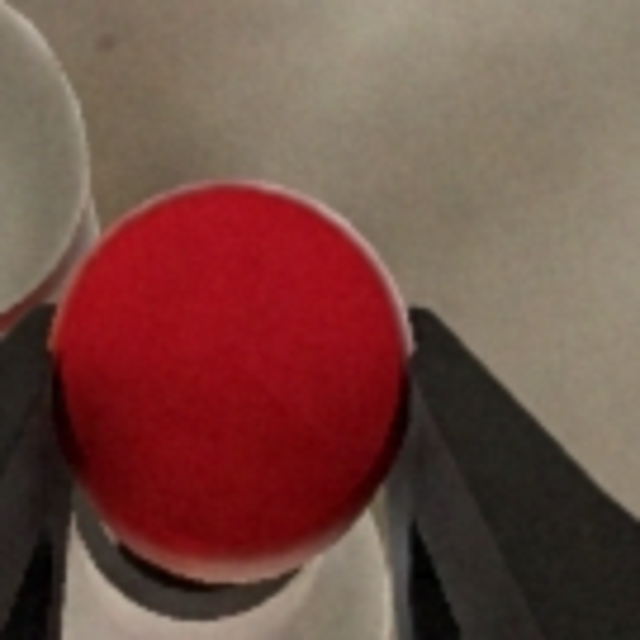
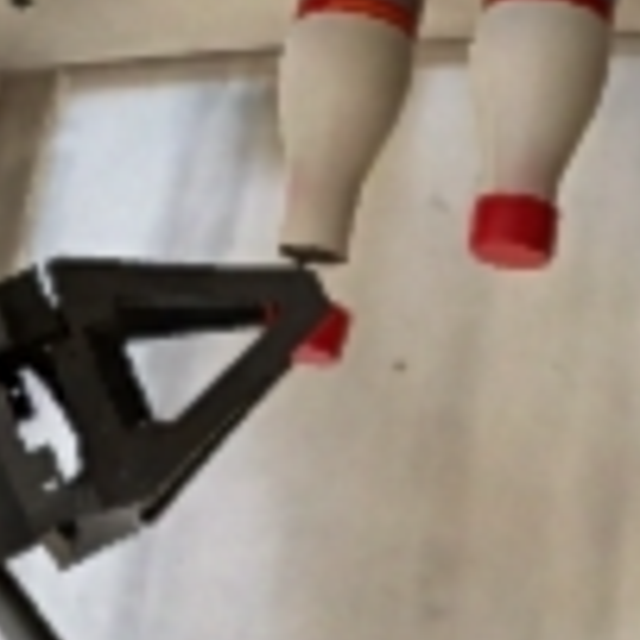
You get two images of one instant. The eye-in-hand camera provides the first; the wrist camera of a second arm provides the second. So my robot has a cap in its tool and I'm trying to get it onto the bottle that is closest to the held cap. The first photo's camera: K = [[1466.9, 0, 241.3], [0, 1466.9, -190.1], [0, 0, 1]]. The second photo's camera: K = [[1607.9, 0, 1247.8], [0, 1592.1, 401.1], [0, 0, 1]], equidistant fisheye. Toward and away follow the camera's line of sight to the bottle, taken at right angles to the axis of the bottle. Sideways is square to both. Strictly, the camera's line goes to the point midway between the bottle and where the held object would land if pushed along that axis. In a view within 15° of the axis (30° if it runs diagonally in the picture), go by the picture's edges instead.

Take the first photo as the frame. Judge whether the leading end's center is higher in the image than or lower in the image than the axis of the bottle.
higher
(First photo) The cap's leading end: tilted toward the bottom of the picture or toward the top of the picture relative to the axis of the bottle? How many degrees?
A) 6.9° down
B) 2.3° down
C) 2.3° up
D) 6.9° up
D
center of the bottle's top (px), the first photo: (200, 473)
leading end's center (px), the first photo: (230, 392)
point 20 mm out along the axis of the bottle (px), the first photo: (197, 403)
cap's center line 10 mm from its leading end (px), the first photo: (231, 368)
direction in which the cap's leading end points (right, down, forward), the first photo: [-0.01, 0.51, 0.86]
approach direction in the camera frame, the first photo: [-0.01, 0.61, 0.80]
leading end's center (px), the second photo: (312, 306)
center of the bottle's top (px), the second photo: (312, 255)
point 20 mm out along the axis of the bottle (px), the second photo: (302, 323)
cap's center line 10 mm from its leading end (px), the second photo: (303, 339)
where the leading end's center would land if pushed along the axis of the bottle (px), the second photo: (319, 259)
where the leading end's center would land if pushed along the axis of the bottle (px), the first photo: (229, 442)
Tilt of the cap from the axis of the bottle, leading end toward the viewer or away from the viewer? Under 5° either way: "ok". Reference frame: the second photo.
ok
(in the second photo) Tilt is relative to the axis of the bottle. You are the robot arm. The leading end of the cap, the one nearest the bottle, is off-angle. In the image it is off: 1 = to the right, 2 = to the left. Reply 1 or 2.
1
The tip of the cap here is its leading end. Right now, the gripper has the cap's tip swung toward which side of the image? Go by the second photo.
Right
